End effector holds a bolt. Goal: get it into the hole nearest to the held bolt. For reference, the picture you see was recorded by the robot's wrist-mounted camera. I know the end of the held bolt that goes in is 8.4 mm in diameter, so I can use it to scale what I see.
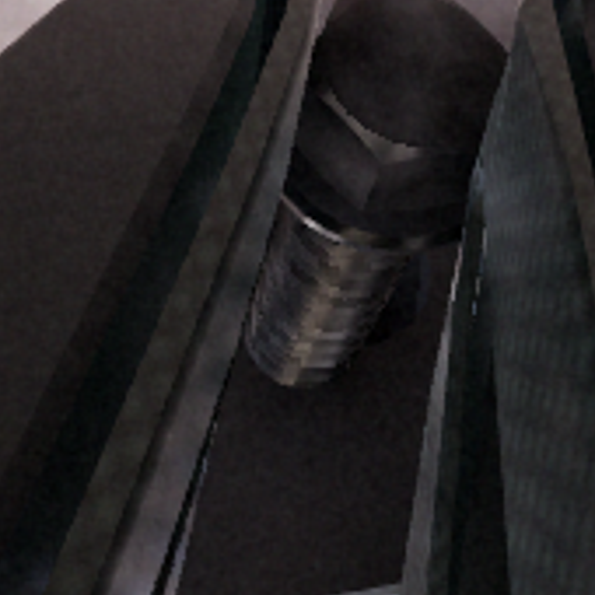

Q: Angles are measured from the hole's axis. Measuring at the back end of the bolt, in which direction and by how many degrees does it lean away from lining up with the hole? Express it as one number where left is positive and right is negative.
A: -10.2°
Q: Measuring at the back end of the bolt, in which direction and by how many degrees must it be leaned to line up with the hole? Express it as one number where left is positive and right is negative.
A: +10.2°
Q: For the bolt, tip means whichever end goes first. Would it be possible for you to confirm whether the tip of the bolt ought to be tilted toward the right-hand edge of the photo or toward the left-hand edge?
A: It ought to be tilted toward the right-hand edge.
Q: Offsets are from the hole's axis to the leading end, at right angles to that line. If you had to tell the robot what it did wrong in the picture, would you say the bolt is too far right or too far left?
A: I'd say it's too far left.
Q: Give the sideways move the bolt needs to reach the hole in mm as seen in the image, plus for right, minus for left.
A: +2.7 mm
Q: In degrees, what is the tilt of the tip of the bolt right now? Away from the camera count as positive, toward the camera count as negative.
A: +10.7°
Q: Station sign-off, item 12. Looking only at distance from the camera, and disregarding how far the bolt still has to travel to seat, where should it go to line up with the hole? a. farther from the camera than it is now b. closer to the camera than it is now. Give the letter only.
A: a
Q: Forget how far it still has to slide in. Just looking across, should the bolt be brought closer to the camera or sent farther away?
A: farther away
